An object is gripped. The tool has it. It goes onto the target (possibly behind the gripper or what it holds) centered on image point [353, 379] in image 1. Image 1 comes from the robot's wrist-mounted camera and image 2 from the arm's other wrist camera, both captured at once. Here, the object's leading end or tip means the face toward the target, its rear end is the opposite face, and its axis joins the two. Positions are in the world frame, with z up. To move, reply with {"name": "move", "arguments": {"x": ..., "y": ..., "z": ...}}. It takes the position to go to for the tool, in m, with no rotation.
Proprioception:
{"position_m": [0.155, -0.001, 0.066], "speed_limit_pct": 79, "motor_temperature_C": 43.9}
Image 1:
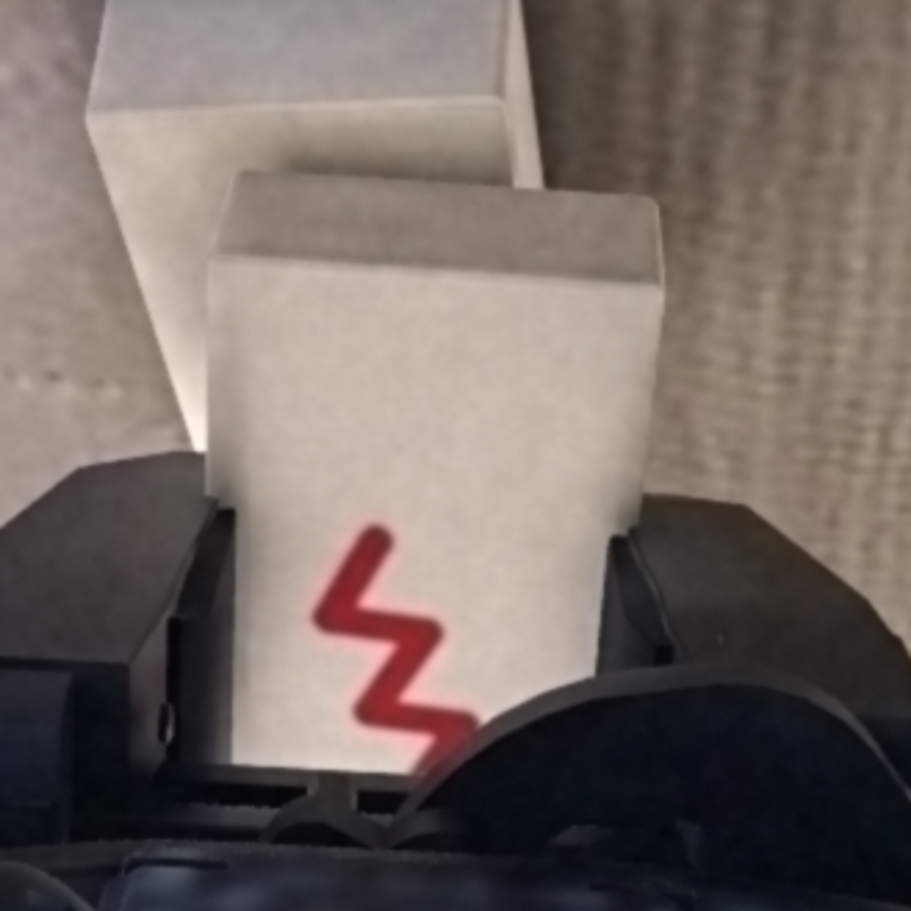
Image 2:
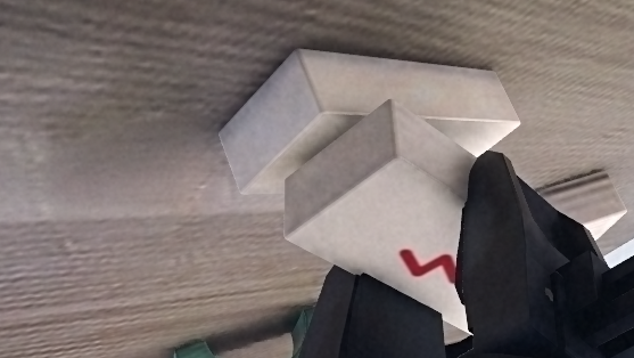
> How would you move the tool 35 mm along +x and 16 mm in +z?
{"name": "move", "arguments": {"x": 0.190, "y": -0.001, "z": 0.082}}
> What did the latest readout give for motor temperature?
43.9 C
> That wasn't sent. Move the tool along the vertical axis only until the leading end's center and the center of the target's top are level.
{"name": "move", "arguments": {"x": 0.155, "y": -0.001, "z": 0.050}}
